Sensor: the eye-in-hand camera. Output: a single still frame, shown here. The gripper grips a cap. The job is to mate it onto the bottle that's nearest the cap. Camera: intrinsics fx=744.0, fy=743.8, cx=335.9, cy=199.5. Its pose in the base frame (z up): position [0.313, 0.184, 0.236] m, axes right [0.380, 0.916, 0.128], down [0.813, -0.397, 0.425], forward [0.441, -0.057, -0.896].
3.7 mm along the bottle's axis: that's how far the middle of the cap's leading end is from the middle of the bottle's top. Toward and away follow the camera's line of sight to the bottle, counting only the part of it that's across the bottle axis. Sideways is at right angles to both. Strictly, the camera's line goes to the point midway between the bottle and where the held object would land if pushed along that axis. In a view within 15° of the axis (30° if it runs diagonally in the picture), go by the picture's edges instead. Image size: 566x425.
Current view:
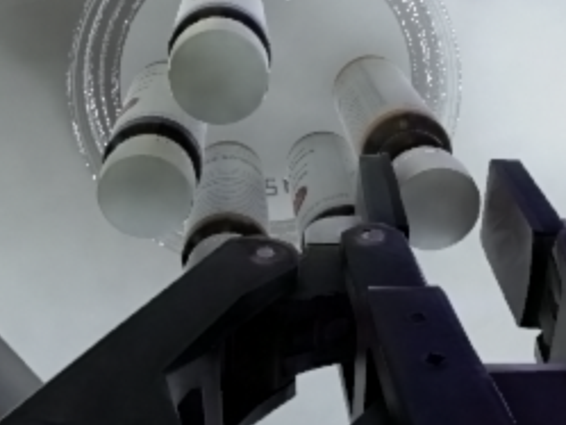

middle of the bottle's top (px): [415, 172]
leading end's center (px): [422, 186]
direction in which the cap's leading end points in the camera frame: [-0.12, -0.43, 0.90]
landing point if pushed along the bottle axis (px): [418, 179]
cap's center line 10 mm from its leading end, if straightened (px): [432, 203]

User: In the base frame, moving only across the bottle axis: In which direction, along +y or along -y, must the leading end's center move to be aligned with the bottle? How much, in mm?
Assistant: 0.2 mm -y

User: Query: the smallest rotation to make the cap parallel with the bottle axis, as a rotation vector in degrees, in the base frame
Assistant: [0, 0, 0]

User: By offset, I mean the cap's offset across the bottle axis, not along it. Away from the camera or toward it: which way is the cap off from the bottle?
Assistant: away

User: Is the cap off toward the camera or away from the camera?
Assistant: away from the camera

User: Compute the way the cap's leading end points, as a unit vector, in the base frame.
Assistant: [0.00, 0.00, -1.00]

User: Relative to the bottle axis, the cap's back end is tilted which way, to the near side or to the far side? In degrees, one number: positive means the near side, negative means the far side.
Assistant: 0.0

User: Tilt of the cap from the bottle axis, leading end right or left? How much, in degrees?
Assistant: 0.3° right
